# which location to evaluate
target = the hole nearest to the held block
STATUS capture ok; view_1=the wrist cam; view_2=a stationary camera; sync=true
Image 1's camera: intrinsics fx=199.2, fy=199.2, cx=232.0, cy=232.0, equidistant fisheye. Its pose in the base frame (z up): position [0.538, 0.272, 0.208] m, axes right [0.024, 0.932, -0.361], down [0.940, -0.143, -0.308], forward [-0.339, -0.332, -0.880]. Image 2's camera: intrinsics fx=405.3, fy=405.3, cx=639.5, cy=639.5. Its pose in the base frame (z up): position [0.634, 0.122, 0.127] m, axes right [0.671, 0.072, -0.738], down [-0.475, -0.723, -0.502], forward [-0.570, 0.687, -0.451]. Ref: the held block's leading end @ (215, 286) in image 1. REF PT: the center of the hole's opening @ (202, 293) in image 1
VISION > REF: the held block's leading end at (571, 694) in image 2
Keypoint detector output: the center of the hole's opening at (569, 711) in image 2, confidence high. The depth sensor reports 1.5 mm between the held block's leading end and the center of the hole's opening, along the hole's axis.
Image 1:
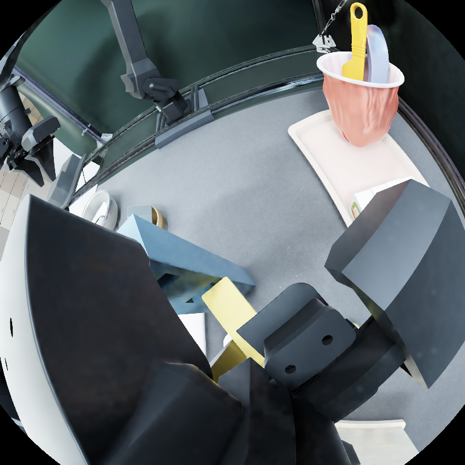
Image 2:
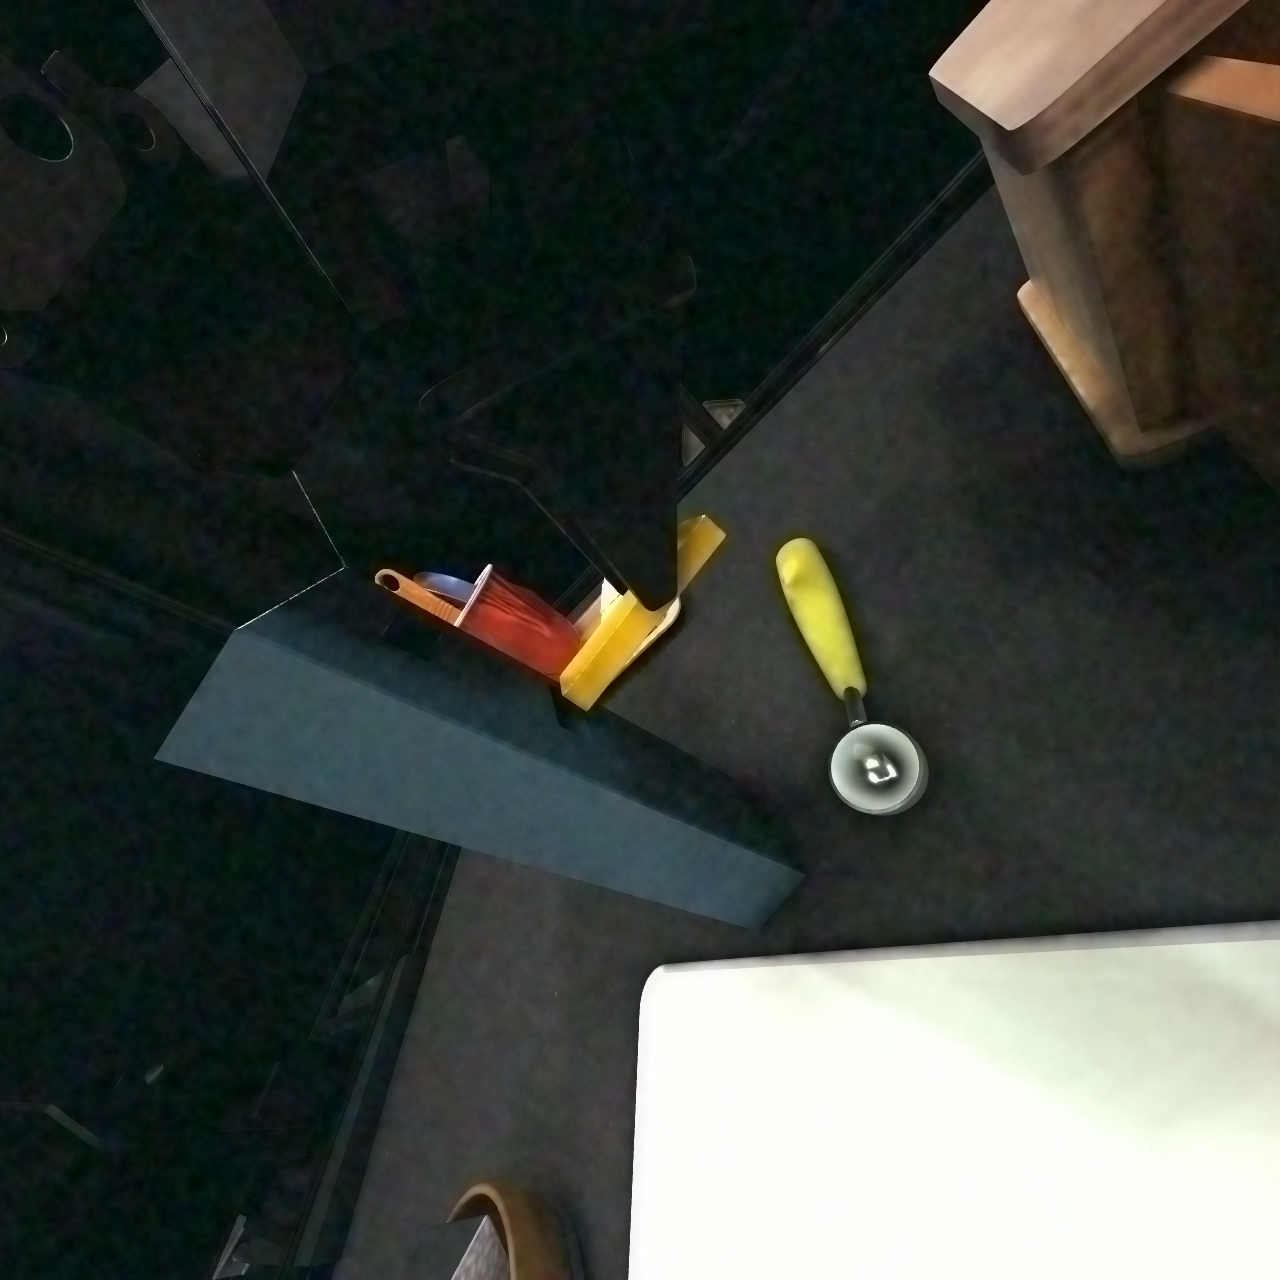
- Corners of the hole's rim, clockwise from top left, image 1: (185, 302), (211, 282), (219, 283), (194, 302)
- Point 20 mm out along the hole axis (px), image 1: (215, 315)
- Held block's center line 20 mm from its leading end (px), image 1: (230, 307)
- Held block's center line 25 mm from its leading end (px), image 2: (615, 638)
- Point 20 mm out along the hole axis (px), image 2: (605, 663)
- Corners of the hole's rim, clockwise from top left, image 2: (548, 683), (578, 699), (594, 742), (559, 725)
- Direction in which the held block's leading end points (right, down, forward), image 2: [-0.62, 0.79, 0.01]
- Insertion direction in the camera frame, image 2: [-0.60, 0.79, 0.10]
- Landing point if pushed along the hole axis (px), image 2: (568, 697)
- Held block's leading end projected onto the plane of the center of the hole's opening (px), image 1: (214, 285)
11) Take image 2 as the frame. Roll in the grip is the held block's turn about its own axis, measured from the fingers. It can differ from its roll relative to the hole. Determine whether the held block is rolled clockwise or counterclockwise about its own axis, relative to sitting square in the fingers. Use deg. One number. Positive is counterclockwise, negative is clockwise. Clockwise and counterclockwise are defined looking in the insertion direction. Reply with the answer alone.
-9
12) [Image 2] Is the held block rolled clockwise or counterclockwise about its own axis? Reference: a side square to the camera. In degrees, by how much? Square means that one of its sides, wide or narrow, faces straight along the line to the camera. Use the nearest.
14 deg counterclockwise
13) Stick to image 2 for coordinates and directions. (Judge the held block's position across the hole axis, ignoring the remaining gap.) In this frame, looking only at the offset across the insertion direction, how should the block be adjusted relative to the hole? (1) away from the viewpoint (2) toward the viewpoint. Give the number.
2
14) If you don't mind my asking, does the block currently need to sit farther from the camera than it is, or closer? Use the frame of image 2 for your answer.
closer
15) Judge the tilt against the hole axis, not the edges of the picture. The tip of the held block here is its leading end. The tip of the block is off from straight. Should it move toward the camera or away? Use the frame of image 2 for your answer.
away
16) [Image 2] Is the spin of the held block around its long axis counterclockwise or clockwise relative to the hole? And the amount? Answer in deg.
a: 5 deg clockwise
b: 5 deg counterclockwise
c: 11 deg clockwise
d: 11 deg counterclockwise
c
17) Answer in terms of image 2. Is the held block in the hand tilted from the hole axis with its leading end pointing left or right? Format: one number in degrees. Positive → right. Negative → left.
-1
